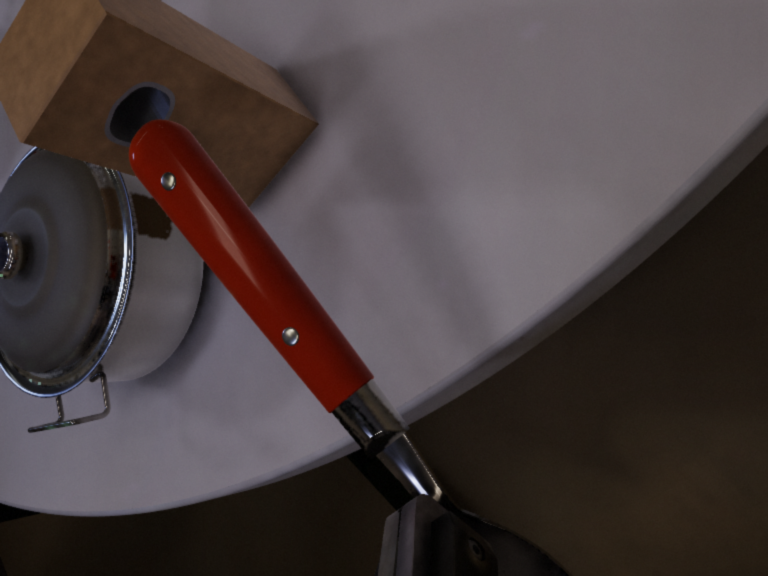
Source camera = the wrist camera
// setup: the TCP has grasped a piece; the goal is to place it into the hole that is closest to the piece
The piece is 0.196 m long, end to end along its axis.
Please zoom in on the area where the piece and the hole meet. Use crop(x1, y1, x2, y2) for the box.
crop(40, 0, 420, 380)
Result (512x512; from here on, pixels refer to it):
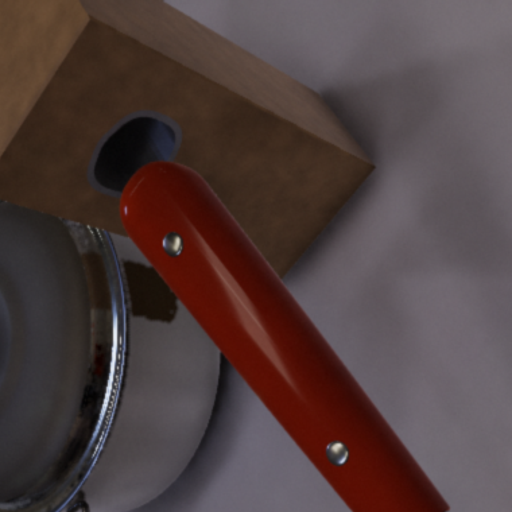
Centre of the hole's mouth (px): [135, 155]
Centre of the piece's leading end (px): [140, 174]
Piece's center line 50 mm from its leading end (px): [295, 371]
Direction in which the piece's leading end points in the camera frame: [-0.63, -0.77, 0.13]
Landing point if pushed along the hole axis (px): [113, 129]
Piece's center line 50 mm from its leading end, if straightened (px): [252, 360]

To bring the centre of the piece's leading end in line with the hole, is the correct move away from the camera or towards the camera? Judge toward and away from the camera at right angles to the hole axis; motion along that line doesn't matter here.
Away

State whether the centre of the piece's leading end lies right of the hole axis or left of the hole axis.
Left

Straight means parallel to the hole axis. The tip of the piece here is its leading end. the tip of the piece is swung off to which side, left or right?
left

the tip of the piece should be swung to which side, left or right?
right

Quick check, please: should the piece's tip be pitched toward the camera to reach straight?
No
